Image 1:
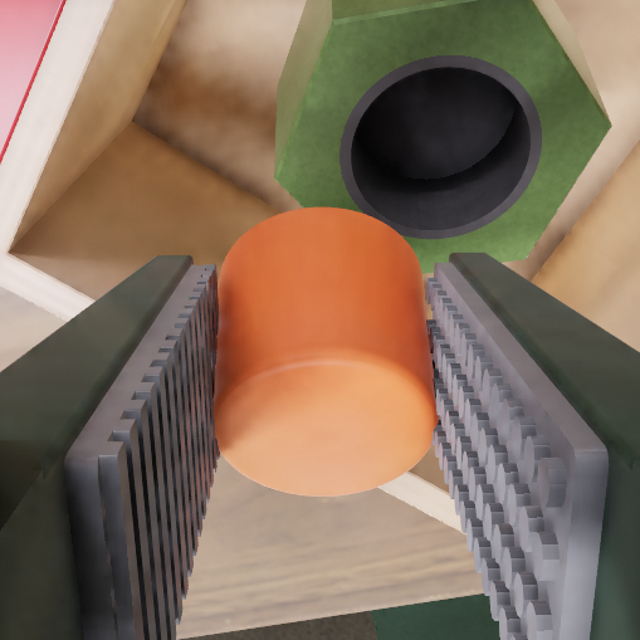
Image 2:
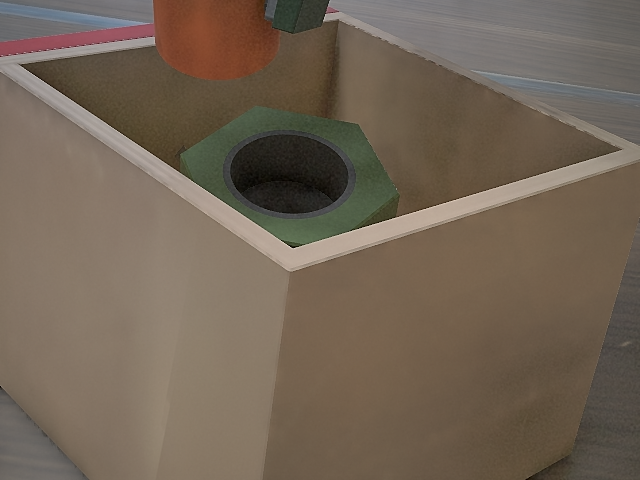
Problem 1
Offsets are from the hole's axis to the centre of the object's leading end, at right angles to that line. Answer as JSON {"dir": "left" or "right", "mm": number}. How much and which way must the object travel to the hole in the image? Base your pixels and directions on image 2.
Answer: {"dir": "right", "mm": 18.1}
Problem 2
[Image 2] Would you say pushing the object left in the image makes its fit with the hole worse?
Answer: Yes
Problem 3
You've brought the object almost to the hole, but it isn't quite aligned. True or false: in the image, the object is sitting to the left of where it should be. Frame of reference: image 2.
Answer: True
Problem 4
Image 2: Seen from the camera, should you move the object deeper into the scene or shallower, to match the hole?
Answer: Shallower
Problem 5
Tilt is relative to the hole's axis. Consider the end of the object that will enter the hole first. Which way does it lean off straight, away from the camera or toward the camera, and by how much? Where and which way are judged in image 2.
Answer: Away from the camera, 4°
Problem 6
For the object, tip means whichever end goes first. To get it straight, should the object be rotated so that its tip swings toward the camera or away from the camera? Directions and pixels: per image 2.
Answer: Toward the camera
